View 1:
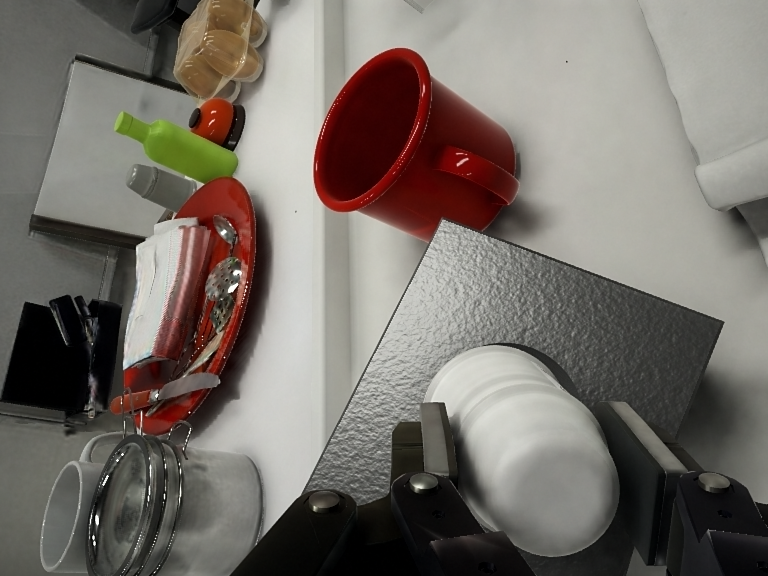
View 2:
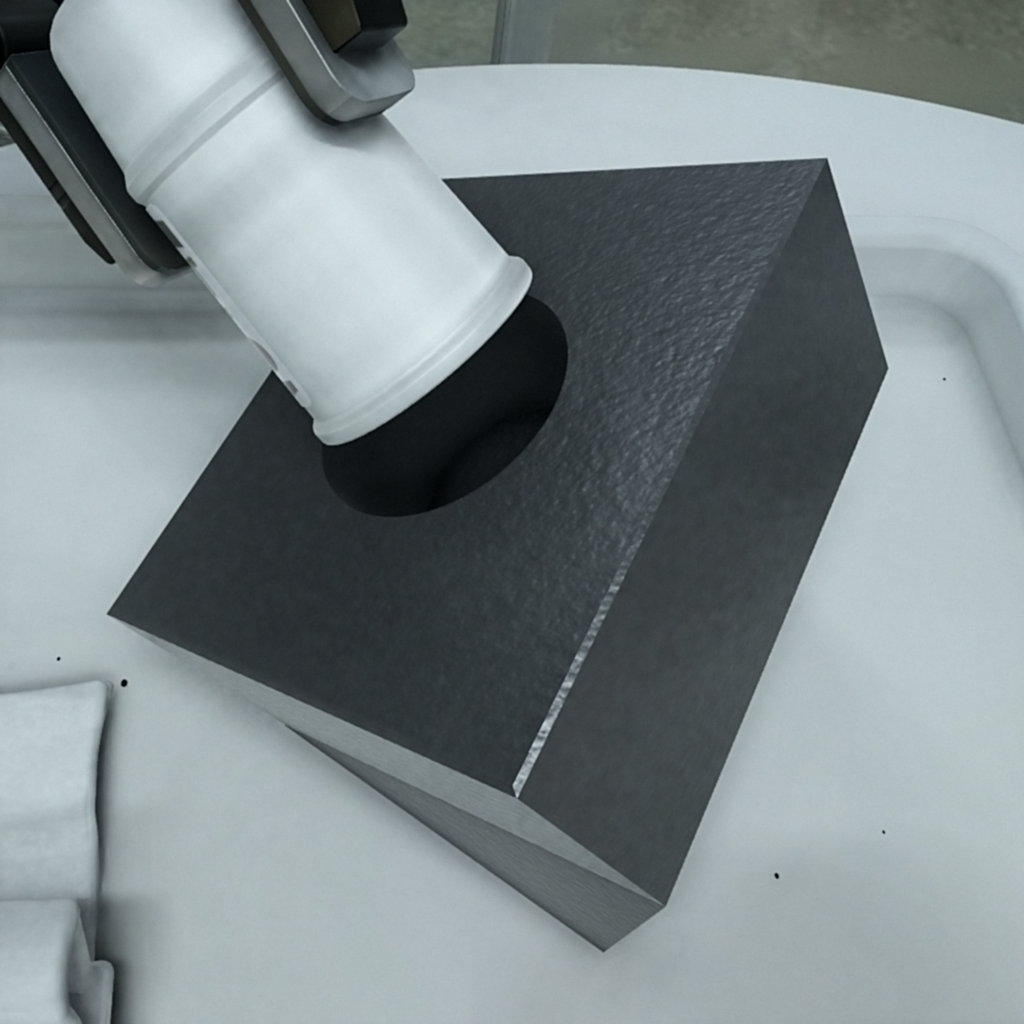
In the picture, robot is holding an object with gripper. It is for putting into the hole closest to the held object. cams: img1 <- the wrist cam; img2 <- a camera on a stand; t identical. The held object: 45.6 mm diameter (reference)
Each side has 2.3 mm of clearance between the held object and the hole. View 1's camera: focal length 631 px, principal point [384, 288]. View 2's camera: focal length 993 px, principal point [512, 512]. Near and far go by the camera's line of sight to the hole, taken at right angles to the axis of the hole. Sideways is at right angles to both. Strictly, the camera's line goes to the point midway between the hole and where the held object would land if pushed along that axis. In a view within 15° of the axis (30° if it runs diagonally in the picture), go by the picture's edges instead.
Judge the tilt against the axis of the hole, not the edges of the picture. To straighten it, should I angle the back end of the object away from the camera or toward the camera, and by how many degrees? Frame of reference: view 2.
Toward the camera, 24 degrees

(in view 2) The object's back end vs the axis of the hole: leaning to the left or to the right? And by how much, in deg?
left, 1°

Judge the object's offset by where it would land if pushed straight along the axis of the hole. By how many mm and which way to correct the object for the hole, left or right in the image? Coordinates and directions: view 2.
3 mm left
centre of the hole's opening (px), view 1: [504, 417]
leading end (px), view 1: [493, 417]
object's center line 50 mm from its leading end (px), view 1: [529, 464]
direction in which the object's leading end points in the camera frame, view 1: [0.01, -0.02, 1.00]
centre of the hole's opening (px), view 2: [439, 397]
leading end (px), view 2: [425, 355]
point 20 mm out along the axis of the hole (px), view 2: [376, 321]
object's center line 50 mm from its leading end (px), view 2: [217, 102]
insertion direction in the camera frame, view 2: [0.46, 0.53, 0.71]
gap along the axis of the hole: 9 mm
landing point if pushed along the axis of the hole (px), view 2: [452, 388]
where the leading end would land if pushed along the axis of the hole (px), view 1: [496, 420]

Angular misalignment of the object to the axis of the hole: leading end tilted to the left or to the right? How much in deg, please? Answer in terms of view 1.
left, 13°

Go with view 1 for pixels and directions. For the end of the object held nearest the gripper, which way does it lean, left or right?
right
